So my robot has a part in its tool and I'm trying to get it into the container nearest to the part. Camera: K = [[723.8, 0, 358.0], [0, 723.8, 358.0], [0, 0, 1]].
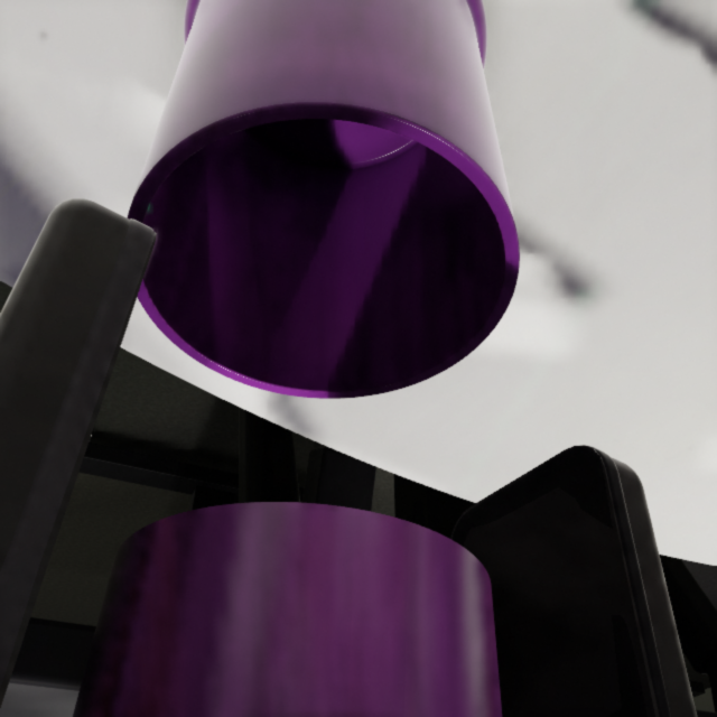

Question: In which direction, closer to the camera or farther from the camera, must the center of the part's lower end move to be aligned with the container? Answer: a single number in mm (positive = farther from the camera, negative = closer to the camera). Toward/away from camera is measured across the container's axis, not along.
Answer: 0.0
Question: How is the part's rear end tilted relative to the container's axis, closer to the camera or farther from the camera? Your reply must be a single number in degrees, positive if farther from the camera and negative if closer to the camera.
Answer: 1.3
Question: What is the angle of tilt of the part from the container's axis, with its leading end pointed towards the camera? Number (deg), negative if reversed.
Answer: 1.3
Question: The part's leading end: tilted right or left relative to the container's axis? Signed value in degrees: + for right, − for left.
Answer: 1.4
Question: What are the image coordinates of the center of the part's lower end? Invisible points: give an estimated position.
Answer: [303, 591]
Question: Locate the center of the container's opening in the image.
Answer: [323, 281]
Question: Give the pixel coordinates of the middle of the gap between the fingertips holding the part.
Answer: [335, 393]
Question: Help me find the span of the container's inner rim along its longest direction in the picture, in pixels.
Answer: 366 px
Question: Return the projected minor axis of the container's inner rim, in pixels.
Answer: 270 px
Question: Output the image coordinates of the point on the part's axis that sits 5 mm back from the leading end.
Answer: [297, 657]
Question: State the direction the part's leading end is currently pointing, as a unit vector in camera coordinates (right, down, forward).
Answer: [0.03, -0.77, 0.63]
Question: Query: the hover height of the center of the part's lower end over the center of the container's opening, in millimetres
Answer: 35.1 mm
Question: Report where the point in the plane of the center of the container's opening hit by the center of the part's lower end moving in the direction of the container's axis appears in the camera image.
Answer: [321, 281]
